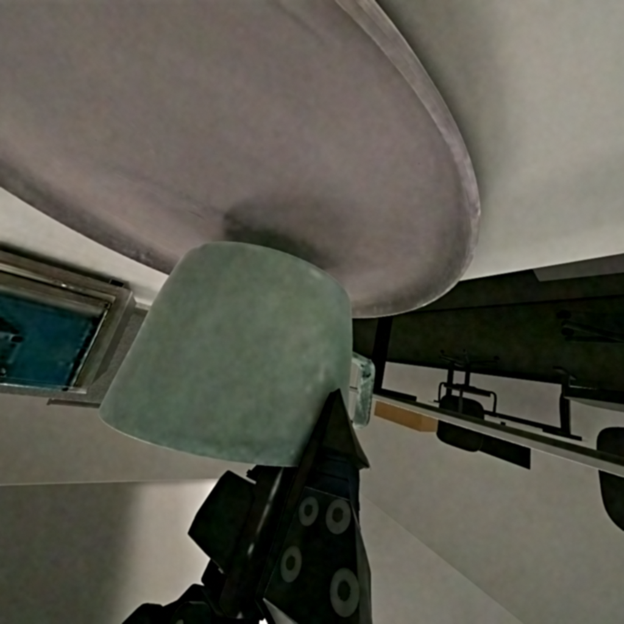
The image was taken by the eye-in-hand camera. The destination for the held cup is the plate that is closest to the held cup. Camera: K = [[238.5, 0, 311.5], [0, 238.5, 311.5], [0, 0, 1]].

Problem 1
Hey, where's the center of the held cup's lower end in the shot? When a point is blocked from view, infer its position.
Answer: [270, 287]
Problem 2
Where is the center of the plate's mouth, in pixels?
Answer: [231, 256]
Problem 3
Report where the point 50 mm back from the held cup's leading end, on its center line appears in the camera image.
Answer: [250, 359]
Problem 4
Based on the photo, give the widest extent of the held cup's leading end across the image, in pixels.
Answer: 164 px
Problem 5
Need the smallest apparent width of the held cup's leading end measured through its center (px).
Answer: 61 px
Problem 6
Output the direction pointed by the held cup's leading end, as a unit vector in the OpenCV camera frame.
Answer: [0.20, -0.93, 0.31]
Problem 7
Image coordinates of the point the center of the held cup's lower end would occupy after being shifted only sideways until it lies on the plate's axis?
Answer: [225, 272]
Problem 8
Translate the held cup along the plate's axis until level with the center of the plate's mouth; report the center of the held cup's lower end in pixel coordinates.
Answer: [275, 270]
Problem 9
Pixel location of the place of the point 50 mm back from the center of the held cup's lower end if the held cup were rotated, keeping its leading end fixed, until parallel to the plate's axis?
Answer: [249, 359]
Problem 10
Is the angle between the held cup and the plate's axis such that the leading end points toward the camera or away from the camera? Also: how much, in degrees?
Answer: away, 5 degrees
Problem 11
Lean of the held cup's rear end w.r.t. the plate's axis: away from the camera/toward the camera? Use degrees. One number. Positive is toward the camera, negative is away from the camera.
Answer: 5
